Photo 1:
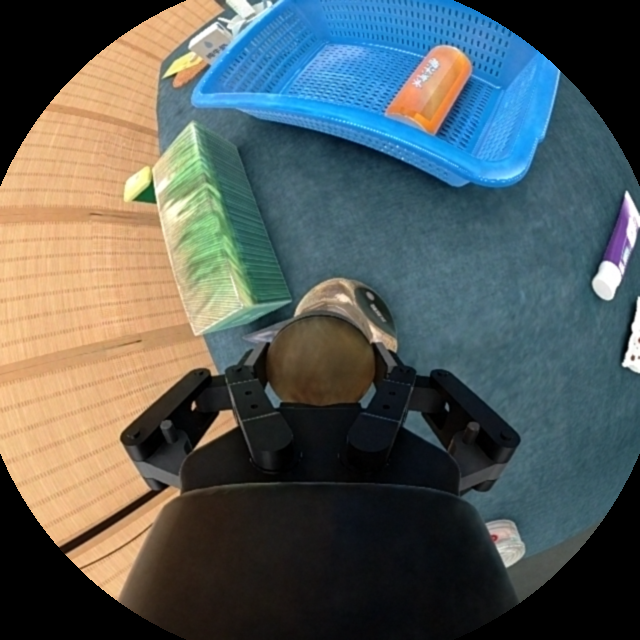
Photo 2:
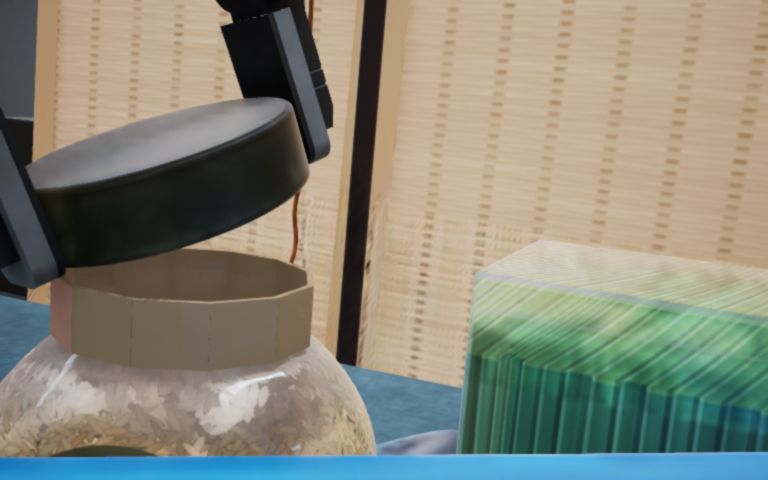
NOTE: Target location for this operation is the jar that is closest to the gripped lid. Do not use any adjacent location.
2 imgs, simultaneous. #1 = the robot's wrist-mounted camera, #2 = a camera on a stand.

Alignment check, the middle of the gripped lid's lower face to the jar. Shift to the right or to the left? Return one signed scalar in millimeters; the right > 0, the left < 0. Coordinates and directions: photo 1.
0.5

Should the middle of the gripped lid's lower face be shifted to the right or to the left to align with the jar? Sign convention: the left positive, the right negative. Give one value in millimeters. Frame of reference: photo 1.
-0.5

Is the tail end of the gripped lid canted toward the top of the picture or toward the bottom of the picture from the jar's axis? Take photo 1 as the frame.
down

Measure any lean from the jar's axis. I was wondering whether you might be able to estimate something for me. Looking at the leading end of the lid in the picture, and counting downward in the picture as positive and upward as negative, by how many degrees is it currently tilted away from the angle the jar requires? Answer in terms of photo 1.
-4°

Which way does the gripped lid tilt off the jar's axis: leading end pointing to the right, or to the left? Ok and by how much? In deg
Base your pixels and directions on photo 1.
left, 20°

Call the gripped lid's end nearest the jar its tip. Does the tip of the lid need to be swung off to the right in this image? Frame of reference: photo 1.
Yes.

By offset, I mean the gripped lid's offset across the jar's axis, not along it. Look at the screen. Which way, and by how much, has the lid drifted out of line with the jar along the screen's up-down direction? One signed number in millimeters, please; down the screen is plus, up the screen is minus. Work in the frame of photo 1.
+7.8 mm

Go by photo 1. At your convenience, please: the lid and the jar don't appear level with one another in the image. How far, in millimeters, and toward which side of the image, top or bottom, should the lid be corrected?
Toward the top, 7.8 mm
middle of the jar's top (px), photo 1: (327, 343)
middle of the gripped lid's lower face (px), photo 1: (320, 359)
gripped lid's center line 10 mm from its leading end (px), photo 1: (320, 365)
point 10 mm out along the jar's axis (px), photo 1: (323, 346)
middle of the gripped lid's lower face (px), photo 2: (175, 209)
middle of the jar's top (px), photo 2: (188, 271)
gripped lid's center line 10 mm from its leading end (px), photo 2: (162, 169)
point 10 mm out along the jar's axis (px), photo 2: (190, 228)
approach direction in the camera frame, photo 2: [-0.08, 0.98, 0.17]
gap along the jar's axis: 13.2 mm
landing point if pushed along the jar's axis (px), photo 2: (173, 264)
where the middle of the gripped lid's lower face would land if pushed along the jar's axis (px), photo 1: (327, 354)

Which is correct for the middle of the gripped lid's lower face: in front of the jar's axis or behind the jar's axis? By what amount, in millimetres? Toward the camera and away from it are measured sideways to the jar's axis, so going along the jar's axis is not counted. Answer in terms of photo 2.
behind, 7.0 mm

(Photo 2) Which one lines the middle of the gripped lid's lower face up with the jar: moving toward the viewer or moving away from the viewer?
toward
